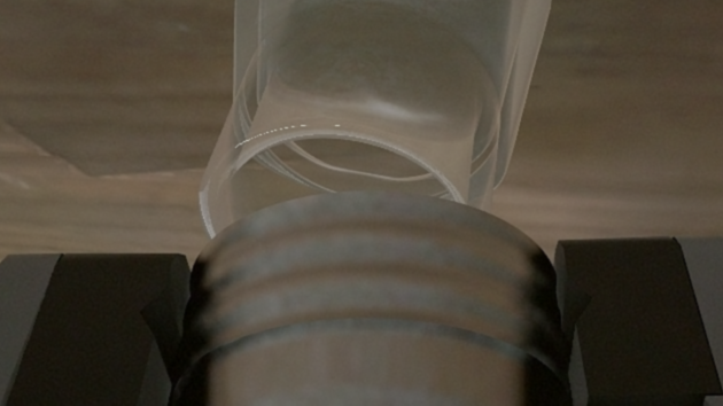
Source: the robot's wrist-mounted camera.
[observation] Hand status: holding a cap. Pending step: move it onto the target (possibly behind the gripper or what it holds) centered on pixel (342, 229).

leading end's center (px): [375, 301]
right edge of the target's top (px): [485, 260]
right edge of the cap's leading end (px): [551, 316]
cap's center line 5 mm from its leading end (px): [374, 351]
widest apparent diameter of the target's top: 293 px
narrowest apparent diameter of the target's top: 201 px
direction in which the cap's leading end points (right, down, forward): [-0.01, -0.77, 0.63]
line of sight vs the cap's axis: 59.1°
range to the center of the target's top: 9.9 cm
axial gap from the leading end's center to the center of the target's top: 13 mm
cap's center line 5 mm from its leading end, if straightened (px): [366, 346]
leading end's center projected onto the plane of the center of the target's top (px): [394, 203]
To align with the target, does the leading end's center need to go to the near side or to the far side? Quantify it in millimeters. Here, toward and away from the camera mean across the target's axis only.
far side, 5 mm
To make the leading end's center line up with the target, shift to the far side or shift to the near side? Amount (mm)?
far side, 5 mm
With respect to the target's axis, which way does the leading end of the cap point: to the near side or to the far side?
near side
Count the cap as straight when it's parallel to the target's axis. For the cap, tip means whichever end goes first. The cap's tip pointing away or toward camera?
toward
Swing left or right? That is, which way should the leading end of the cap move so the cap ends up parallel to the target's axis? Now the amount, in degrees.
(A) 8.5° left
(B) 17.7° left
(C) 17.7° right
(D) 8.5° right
D
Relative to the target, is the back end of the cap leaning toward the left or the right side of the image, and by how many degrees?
Toward the right side, 8.5 degrees
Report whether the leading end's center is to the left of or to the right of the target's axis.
right
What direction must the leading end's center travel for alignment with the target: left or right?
left
